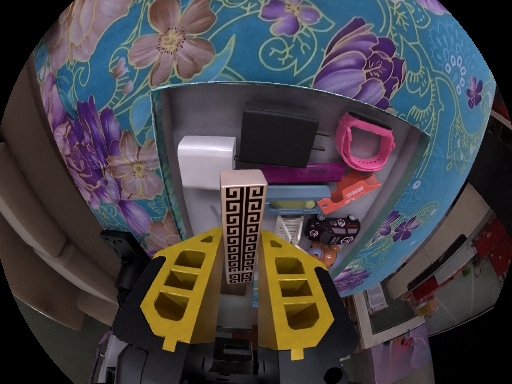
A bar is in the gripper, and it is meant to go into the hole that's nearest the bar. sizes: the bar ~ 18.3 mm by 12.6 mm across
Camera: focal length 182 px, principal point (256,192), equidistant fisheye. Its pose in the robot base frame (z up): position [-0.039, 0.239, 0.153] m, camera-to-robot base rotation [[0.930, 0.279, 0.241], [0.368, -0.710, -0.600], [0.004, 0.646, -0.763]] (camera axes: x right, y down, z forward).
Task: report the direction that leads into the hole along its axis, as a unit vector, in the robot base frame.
[0.29, -0.96, 0.00]
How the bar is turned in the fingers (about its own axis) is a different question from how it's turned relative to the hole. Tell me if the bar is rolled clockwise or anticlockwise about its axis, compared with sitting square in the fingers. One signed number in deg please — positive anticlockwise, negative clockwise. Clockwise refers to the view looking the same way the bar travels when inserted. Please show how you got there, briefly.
Across its leading end, its midline runs from (226,277) to (251,274)
Square in the fingers, that would run from (226,275) to (251,276)
So it's rolled about 12° anticlockwise
So: 12
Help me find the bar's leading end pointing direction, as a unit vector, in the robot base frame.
[0.29, -0.95, 0.09]
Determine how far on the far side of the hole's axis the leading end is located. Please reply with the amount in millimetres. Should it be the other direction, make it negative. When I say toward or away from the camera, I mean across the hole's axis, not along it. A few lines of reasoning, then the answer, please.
Leading end at (238,276), hole at (232,285)
Gap along the axis ≈ 11.4 mm
Pushed straight in, it lands at (238,281)
Its miss has a component of 3.8 px further from the camera
Scale that way ≈ 1.2 px/mm
Offset = 3.8 / 1.2 = 3.2 mm
So: 3.2
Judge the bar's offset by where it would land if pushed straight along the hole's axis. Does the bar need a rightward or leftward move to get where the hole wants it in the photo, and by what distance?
Leftward, 4.9 mm
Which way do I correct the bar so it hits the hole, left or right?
left
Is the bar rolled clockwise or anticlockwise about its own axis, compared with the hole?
Anticlockwise
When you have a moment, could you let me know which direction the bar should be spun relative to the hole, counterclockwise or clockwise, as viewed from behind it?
Clockwise
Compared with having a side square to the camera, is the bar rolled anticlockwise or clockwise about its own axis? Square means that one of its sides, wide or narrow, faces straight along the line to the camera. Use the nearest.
Anticlockwise
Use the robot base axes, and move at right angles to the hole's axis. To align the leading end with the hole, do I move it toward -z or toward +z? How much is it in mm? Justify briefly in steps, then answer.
Move to the right ≈ -4.9 mm, along [0.95, 0.29, -0.08]
Move further from the camera ≈ -3.1 mm, along [-0.07, -0.02, -1.00]
z: -4.9 × -0.08 + -3.1 × -1.0 = 3.5 mm
So: 3.5 mm +z
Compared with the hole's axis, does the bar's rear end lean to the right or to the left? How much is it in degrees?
0 deg
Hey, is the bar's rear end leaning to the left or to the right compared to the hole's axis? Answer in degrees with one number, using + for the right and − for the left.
0
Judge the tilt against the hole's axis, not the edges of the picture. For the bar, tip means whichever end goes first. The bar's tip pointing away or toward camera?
toward
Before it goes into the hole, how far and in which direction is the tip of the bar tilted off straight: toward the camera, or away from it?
5° toward the camera
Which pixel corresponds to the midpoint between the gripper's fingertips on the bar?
(242,234)
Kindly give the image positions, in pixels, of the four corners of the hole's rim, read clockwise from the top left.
(219,275), (246,277), (245,296), (217,293)
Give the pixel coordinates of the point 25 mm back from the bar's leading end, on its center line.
(239,256)
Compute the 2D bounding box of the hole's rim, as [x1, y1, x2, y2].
[217, 275, 246, 296]
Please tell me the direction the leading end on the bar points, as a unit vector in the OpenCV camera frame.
[-0.08, 0.82, 0.57]
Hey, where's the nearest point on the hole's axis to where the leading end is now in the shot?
(231,280)
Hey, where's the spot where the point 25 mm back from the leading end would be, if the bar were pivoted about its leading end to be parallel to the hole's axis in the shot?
(239,259)
